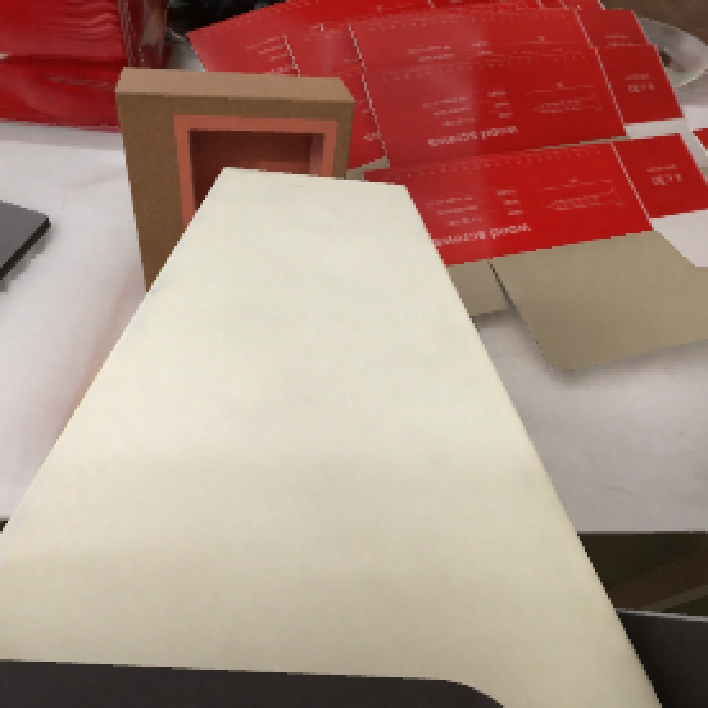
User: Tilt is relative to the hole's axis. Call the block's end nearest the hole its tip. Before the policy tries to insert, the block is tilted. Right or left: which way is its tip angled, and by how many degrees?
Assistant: Right, 8 degrees
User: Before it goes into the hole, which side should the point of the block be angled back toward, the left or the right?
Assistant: It should be angled back toward the left.
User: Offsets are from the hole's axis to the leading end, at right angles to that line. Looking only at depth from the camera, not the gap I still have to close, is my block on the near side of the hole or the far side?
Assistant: It's on the near side.
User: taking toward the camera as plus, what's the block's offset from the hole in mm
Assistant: +15.8 mm
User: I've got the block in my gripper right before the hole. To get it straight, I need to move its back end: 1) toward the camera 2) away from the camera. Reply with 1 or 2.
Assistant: 2
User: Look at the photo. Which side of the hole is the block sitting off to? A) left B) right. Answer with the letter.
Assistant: B
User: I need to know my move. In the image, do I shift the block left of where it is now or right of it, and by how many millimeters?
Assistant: Left of it, 17.8 mm
